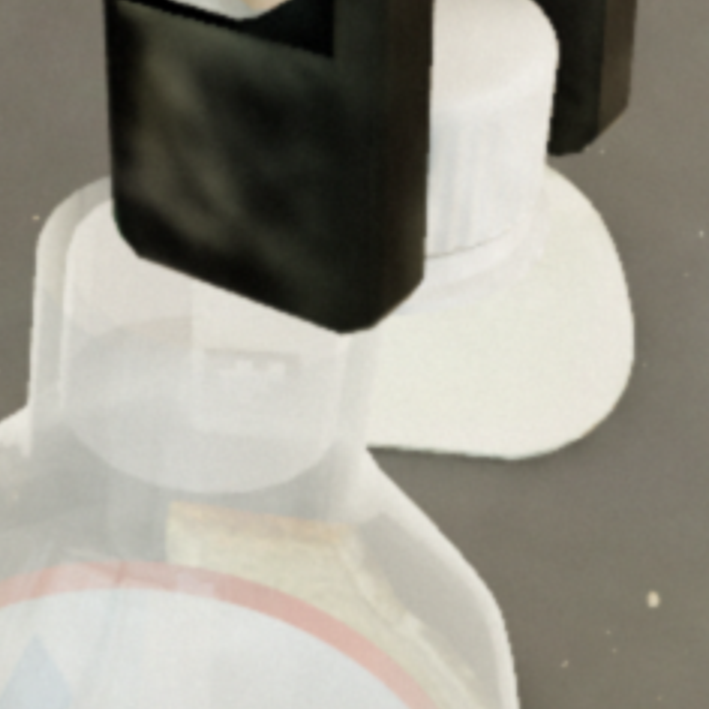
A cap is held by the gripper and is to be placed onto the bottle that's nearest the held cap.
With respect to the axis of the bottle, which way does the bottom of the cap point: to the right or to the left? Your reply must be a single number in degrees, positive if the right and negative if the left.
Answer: 3

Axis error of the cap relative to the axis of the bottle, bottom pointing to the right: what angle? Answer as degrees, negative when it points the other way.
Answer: 3

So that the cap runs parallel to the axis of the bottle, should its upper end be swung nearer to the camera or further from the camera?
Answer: Nearer

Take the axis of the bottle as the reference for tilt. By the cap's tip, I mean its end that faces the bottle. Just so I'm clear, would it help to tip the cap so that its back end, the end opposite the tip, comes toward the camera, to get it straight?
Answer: Yes
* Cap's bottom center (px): [361, 214]
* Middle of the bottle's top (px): [213, 262]
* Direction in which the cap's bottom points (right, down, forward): [0.03, 0.86, 0.51]
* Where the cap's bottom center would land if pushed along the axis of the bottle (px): [353, 265]
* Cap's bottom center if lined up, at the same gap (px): [219, 211]
